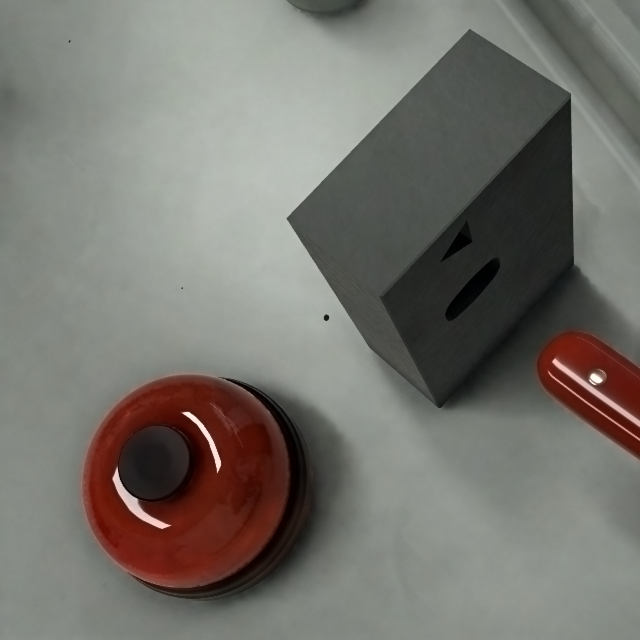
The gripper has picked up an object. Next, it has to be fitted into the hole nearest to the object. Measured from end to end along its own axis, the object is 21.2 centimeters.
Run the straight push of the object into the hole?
No. Swing the object's tail end 2° down in the image and 9° away from the camera, pivoting on its leading end. Then push it straight in.
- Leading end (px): [546, 347]
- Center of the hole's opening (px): [473, 289]
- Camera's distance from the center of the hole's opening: 25.9 cm
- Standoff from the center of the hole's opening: 25.1 mm
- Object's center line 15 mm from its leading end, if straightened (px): [593, 384]
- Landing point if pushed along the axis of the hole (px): [473, 289]
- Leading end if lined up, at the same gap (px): [546, 347]
